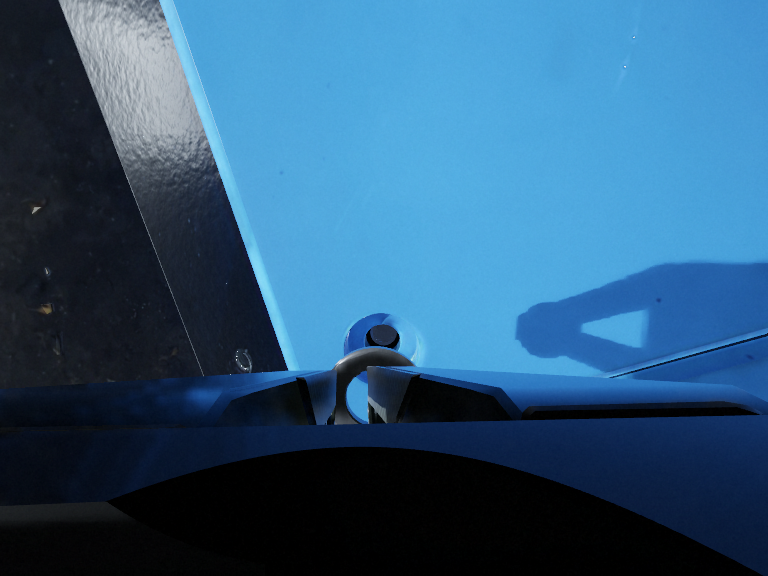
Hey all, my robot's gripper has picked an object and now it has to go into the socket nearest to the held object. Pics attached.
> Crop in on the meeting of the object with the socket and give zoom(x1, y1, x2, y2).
zoom(230, 180, 510, 460)
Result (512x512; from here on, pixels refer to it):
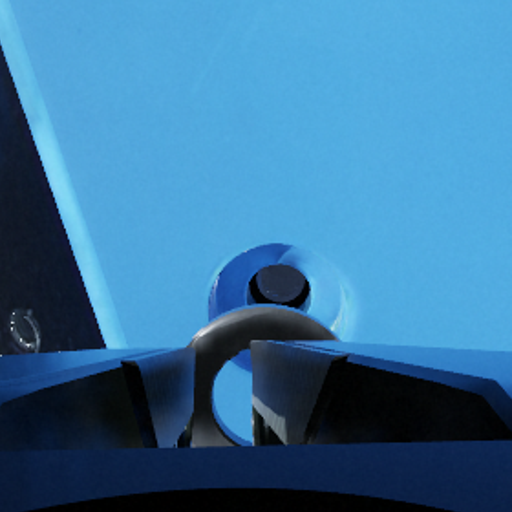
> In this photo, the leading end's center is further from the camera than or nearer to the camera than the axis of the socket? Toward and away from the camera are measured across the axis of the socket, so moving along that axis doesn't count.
nearer
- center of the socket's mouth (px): (277, 311)
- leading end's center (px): (266, 393)
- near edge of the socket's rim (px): (283, 243)
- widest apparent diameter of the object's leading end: 186 px
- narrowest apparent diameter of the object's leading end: 175 px
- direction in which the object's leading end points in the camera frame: [0.03, -0.13, 0.99]
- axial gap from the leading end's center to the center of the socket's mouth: 77.1 mm
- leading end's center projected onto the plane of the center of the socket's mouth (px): (277, 272)
